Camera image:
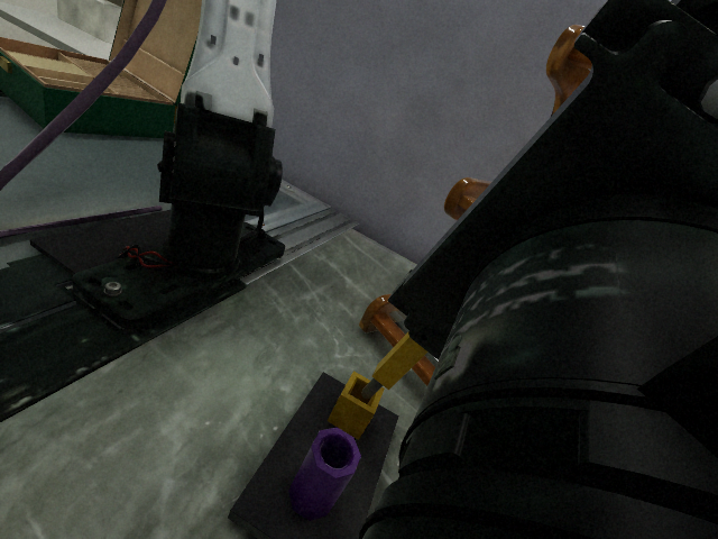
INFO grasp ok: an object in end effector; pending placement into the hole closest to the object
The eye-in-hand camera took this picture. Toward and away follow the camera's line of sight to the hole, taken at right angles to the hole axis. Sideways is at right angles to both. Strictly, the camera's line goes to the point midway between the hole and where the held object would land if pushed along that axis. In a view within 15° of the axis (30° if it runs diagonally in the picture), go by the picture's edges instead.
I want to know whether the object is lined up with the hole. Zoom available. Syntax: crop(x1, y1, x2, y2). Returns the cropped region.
crop(300, 340, 420, 460)
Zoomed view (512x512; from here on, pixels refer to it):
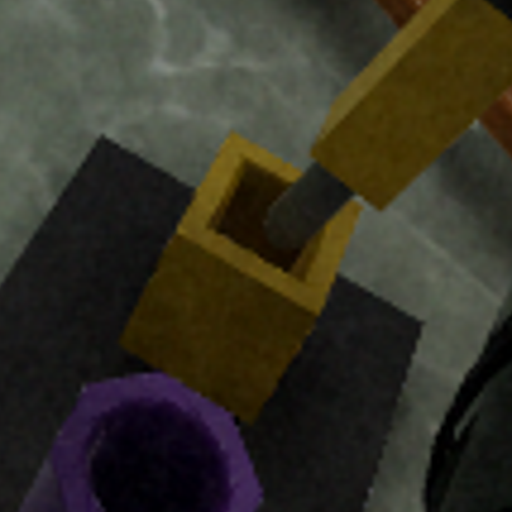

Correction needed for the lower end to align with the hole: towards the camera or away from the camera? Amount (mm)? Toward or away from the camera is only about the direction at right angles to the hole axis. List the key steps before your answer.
Lower end at [278, 235], hole at [272, 217]
Gap along the axis ≈ 2.3 mm
Pushed straight in, it lands at [273, 244]
Its miss has a component of 22.2 px towards the camera
Scale that way ≈ 4.58 px/mm
Offset = 22.2 / 4.58 = 4.8 mm
Answer: 4.8 mm away

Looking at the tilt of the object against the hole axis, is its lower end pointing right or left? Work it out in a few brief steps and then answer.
Lower end at [278, 235]
50 mm back along its center line: [463, 46]
If it were straight, that would be at [401, 18]
The difference has a component of 68.6 px right
At about 7.02 px/mm, that's 68.6 / 7.02 = 9.8 mm
Its top leans asin(9.8 / 50) = 11° that way, so its lower end points left
Answer: Left
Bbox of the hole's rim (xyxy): [210, 159, 332, 280]
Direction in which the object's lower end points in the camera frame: [-0.54, 0.71, 0.45]
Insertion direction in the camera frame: [-0.35, 0.80, 0.48]
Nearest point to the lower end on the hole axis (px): [277, 208]
